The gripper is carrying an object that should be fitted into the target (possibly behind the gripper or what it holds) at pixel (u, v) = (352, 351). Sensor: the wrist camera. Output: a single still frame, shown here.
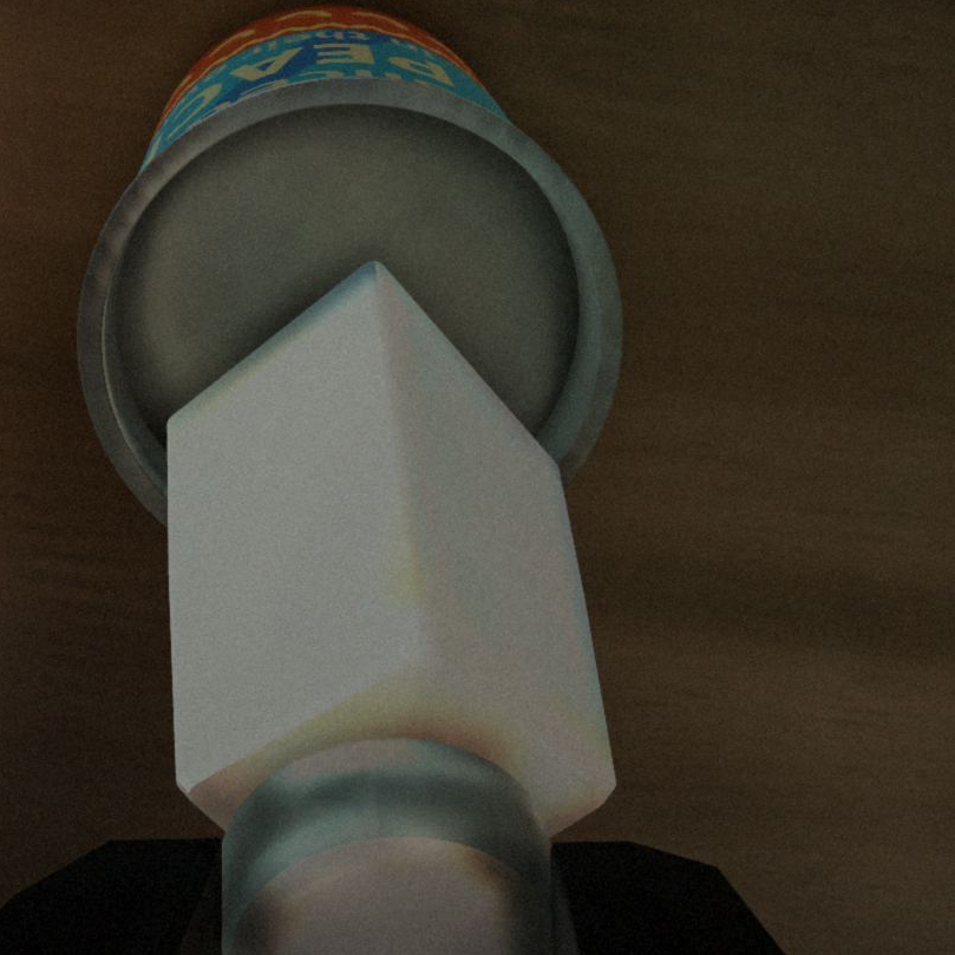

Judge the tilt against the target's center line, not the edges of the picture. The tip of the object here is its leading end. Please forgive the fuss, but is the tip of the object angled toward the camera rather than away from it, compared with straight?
Yes
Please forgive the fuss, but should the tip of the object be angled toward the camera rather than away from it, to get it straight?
No
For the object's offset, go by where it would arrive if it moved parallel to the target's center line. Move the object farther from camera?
No
